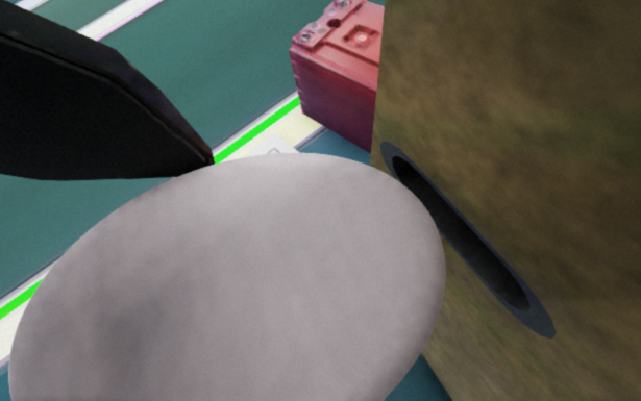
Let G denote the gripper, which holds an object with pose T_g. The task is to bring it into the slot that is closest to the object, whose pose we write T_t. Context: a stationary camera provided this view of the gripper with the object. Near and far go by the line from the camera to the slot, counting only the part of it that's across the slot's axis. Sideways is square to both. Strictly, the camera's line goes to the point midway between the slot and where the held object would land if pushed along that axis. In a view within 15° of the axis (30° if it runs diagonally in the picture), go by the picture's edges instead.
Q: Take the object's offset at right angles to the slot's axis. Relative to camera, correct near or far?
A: Far
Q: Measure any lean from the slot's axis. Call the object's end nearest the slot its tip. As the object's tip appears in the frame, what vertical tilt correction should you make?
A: Tip tilted up
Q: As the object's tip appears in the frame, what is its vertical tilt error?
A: Tip tilted down
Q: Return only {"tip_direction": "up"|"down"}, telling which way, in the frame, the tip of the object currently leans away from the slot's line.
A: {"tip_direction": "down"}
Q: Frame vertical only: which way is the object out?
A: Toward the top
